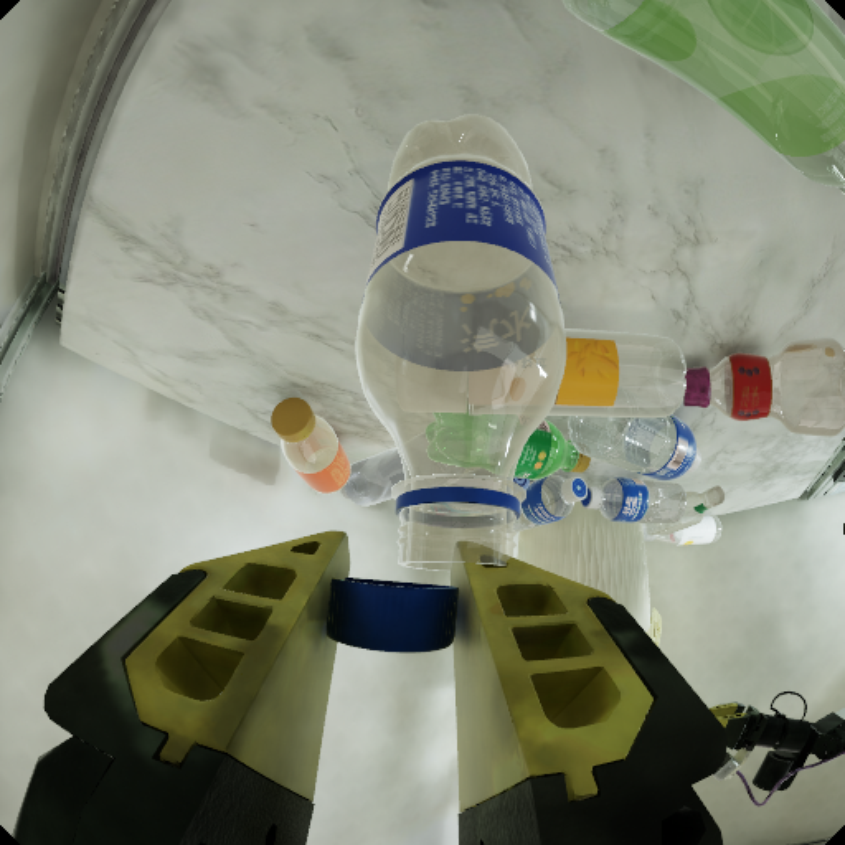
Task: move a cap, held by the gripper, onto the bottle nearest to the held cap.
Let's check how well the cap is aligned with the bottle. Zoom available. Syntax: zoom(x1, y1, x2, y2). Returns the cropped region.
zoom(210, 460, 560, 810)
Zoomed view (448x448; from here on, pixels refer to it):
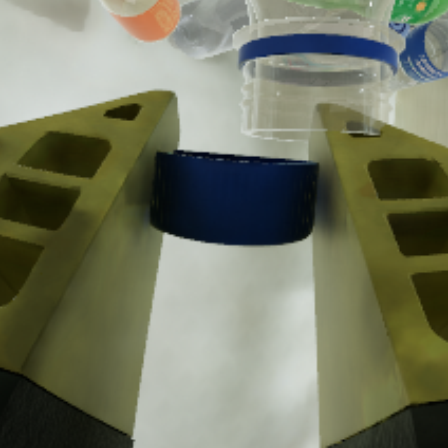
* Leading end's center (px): (234,157)
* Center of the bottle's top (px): (315,137)
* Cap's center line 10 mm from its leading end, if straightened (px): (229,215)
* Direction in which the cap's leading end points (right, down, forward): [0.07, -0.93, 0.36]
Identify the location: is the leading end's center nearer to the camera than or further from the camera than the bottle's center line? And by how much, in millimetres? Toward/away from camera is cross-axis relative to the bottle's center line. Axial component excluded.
Hard to tell from this view: probably between 13.0 mm nearer and 1.0 mm further. I'd look again from closer, or from another side.
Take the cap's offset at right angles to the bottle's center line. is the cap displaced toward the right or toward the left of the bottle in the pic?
toward the left
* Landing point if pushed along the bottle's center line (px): (236,131)
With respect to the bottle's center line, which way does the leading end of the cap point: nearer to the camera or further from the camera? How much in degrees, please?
4° nearer
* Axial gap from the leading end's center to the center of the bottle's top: 4.4 mm
